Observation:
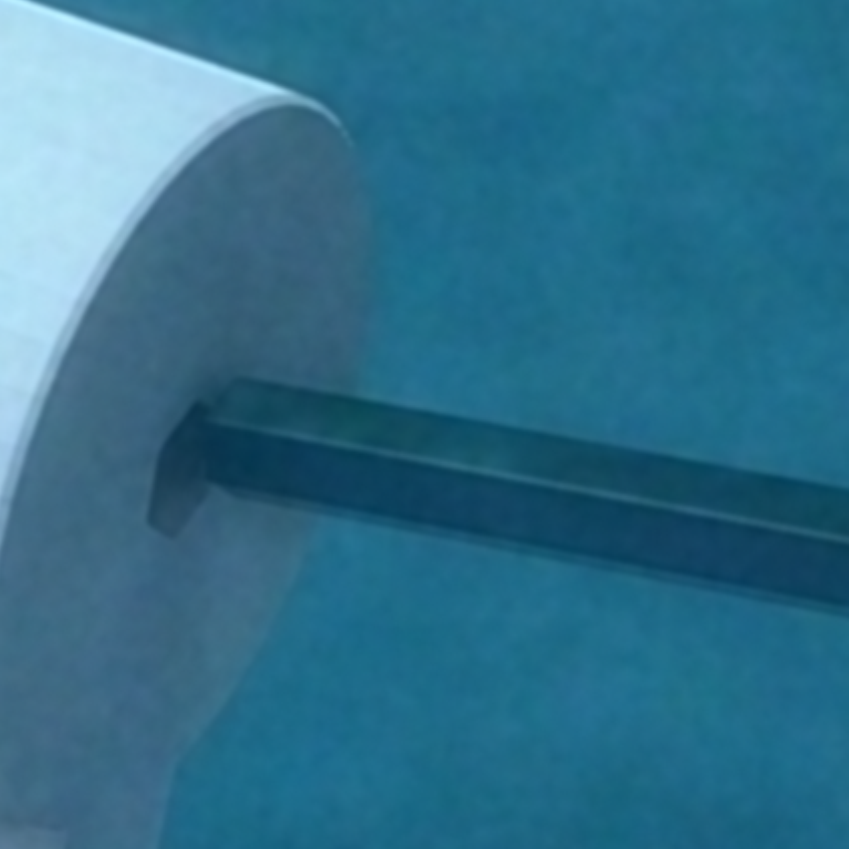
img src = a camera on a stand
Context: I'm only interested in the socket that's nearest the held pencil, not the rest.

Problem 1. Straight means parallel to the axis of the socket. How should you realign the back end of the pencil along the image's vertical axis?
Tilt it down
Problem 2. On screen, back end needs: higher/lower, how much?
Lower, 8°
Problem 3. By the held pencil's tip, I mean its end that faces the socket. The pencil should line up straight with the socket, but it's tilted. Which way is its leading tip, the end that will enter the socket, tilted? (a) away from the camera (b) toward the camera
a
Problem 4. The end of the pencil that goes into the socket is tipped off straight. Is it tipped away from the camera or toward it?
away
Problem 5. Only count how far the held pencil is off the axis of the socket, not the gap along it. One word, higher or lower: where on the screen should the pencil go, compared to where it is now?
lower
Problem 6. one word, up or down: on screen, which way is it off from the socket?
up
